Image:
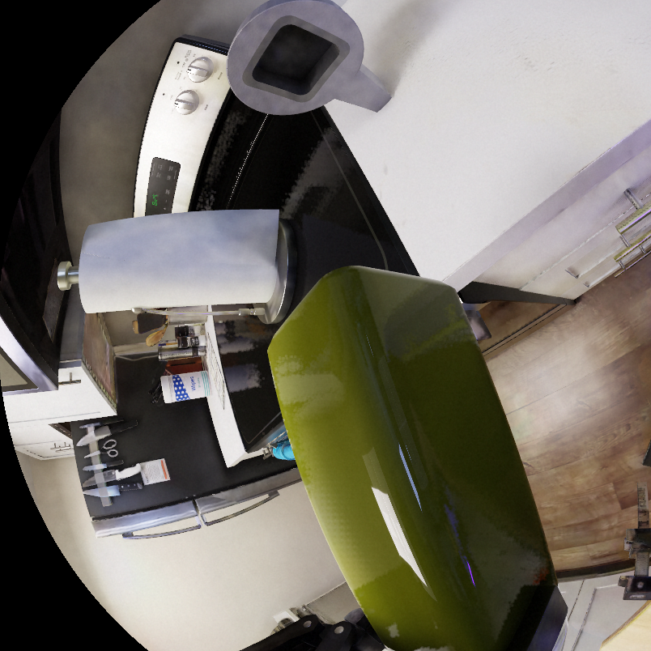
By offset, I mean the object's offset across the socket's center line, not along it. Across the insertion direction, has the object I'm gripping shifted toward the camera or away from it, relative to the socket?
It has shifted toward the camera.

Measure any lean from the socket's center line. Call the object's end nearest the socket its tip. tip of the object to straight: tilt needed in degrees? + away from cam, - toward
-4°
